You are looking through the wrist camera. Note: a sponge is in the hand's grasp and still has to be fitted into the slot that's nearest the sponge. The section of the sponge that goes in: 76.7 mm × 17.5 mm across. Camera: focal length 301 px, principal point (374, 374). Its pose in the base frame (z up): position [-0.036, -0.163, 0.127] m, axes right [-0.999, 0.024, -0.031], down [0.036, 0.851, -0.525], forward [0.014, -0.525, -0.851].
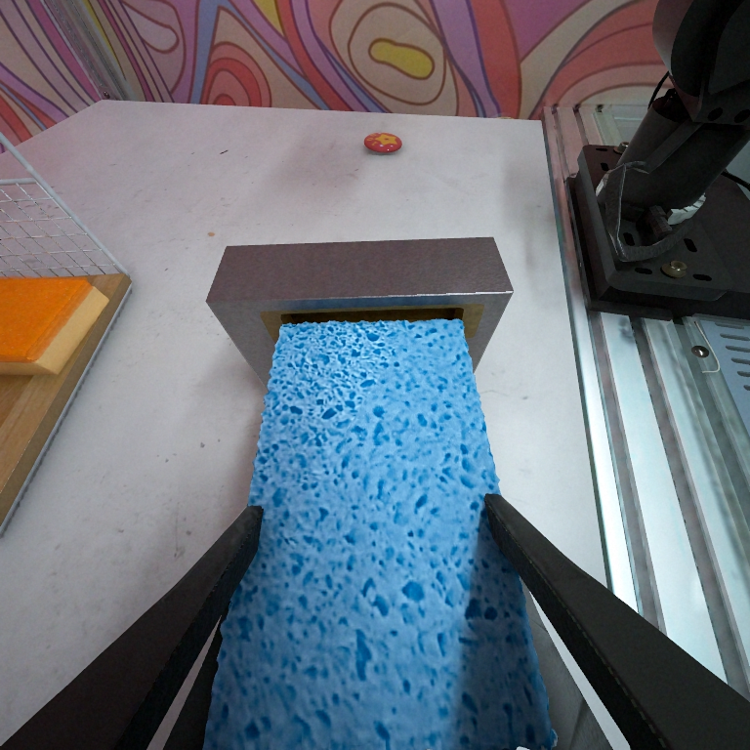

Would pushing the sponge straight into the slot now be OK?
Yes. It's lined up and straight, so slide it straight in.
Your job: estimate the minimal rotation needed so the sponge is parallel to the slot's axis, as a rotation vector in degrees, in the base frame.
[1, 0, 0]
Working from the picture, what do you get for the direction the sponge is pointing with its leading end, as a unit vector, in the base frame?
[0.00, -1.00, 0.01]
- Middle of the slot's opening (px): (373, 325)
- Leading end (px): (372, 330)
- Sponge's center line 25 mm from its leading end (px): (373, 380)
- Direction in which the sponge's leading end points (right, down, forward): [-0.02, -0.86, 0.52]
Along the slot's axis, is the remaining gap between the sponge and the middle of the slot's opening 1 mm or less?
No
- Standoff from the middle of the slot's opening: 3.0 mm
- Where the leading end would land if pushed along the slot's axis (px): (372, 325)
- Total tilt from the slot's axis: 1°
